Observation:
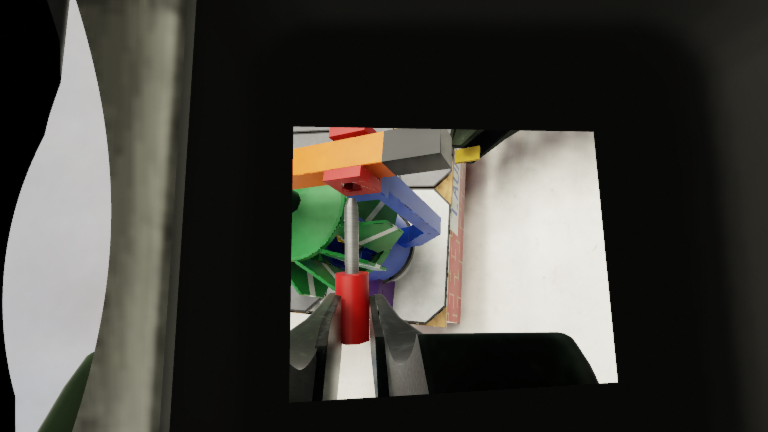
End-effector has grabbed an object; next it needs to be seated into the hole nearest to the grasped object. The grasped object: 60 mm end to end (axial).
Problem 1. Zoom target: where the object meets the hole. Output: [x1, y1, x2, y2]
[300, 160, 410, 270]
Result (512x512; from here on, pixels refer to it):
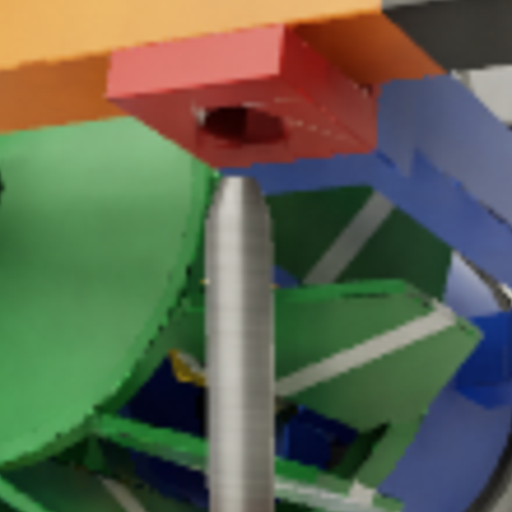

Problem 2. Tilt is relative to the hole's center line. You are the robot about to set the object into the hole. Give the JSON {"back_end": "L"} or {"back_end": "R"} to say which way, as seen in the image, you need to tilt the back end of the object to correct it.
{"back_end": "L"}

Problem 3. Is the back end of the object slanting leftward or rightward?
It slants rightward.

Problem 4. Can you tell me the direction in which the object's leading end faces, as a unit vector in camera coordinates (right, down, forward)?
[-0.01, -1.00, 0.03]

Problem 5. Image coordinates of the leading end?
(238, 176)

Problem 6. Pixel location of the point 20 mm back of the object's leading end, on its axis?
(240, 394)

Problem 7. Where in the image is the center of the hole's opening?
(241, 125)

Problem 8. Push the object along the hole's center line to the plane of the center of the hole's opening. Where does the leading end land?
(242, 137)

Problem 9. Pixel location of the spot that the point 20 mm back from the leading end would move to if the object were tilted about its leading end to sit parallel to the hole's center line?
(215, 388)

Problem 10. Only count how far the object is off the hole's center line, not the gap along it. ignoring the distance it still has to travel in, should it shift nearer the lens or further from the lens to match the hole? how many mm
nearer the lens, 3 mm

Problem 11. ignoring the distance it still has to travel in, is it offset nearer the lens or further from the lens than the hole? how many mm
further from the lens, 3 mm

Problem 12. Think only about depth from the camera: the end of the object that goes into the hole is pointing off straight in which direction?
Toward the camera

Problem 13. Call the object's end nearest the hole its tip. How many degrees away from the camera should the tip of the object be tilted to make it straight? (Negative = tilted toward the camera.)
15°
